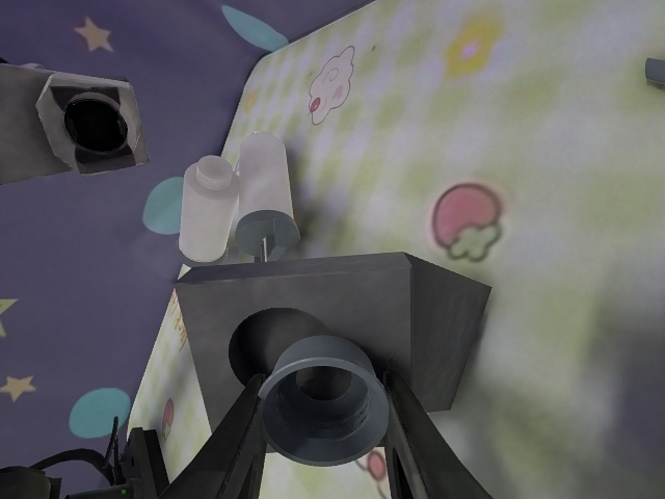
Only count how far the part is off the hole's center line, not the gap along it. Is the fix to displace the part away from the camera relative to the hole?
No
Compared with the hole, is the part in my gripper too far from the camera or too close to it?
It's too far from the camera.
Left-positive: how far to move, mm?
13.1 mm
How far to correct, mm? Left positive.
13.1 mm
